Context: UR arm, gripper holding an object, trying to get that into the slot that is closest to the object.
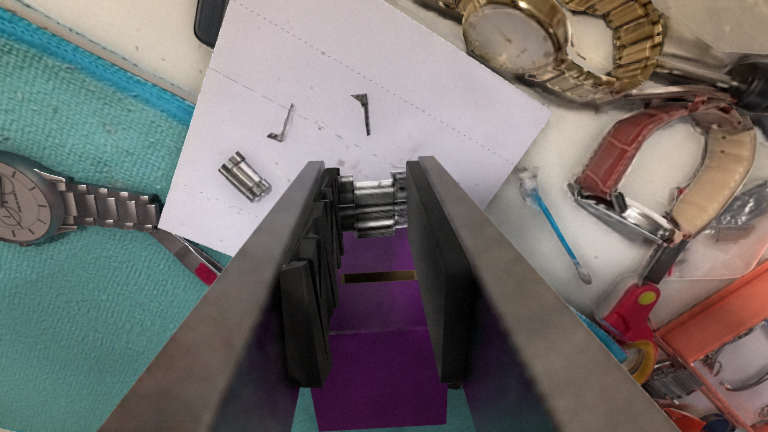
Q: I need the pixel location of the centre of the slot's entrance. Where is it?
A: (379, 276)
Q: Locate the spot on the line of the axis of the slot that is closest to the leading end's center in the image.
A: (376, 236)
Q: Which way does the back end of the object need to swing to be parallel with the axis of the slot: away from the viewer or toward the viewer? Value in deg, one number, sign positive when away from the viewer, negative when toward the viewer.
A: -12
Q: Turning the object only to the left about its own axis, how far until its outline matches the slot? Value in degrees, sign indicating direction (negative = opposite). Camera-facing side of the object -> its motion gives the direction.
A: 16
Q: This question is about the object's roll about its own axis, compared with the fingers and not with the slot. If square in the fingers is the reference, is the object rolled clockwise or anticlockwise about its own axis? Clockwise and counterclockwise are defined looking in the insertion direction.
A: anticlockwise
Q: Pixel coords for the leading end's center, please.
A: (375, 236)
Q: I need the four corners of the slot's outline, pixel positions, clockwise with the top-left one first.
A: (344, 274), (414, 270), (416, 279), (343, 283)
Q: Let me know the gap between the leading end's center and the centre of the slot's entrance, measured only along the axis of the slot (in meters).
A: 0.012
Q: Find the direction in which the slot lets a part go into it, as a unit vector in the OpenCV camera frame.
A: [0.05, 0.91, 0.42]
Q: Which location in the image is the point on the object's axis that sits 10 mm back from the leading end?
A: (373, 196)
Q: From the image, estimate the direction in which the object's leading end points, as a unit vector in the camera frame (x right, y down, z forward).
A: [0.03, 0.98, 0.22]
